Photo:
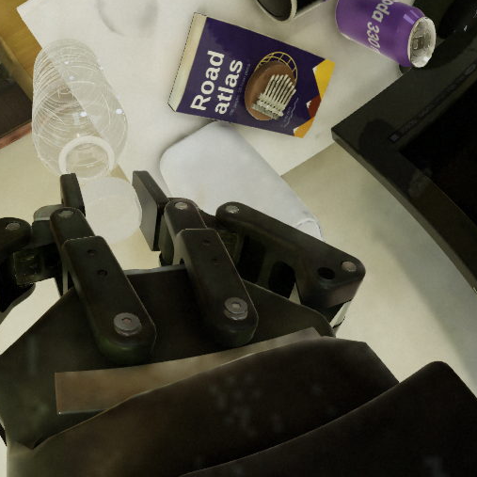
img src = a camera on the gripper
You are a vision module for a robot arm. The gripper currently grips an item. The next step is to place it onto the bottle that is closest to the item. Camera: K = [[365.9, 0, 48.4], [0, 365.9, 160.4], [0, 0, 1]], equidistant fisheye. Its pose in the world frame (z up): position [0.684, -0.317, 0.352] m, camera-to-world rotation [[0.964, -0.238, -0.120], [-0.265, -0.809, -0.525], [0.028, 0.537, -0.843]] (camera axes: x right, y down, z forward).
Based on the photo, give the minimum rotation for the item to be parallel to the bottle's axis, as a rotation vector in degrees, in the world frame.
[0, 0, 0]
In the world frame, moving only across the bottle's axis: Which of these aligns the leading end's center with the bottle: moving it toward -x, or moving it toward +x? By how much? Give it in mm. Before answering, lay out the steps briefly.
Move to the right ≈ -4.9 mm, along [1.00, -0.01, 0.00]
Move further from the camera ≈ 5.3 mm, along [-0.01, -1.00, 0.00]
x: -4.9 × 1.0 + 5.3 × -0.01 = -5.0 mm
=> 5.0 mm -x
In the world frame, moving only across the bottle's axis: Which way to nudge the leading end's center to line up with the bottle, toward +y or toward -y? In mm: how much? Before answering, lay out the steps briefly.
Move to the right ≈ -4.9 mm, along [1.00, -0.01, 0.00]
Move further from the camera ≈ 5.3 mm, along [-0.01, -1.00, 0.00]
y: -4.9 × -0.01 + 5.3 × -1.0 = -5.3 mm
=> 5.3 mm -y
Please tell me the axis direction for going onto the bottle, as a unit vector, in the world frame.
[0.00, 0.00, -1.00]
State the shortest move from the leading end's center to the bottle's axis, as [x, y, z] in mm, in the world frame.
[-5.0, -5.2, 0.0]
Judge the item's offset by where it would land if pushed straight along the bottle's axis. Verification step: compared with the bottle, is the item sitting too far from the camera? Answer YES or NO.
NO
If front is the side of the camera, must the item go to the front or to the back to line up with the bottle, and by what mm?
To the back, 5.3 mm.
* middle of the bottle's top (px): [89, 173]
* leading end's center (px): [106, 202]
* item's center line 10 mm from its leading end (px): [109, 216]
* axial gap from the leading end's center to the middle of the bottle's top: 32.5 mm
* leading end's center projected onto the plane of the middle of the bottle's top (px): [96, 163]
